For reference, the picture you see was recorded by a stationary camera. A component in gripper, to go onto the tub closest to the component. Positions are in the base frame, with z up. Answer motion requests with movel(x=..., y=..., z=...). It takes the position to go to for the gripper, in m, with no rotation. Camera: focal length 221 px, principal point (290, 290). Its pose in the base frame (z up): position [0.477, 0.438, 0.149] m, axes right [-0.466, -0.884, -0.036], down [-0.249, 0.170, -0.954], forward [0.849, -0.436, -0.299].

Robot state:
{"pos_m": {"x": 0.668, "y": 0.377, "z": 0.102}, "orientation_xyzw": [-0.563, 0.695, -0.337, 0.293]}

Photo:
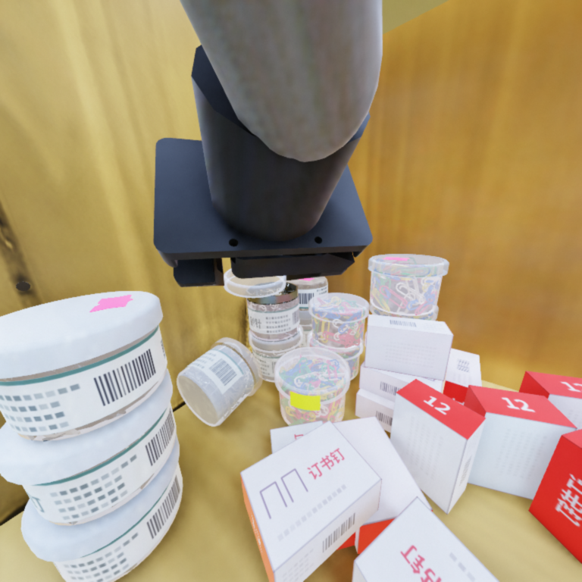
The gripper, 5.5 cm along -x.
movel(x=0.613, y=0.377, z=0.102)
